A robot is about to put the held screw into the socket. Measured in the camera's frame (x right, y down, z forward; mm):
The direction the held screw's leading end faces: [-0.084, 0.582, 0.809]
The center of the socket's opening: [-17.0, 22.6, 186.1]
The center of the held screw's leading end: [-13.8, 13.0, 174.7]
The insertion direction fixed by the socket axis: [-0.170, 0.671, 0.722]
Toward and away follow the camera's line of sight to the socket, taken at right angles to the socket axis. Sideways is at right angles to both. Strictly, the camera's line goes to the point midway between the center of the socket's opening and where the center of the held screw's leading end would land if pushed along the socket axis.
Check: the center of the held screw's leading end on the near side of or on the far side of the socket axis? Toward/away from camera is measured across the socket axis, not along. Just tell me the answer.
near side
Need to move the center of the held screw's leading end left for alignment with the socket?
yes
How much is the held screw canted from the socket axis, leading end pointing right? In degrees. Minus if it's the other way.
4
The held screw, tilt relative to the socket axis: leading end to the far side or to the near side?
far side
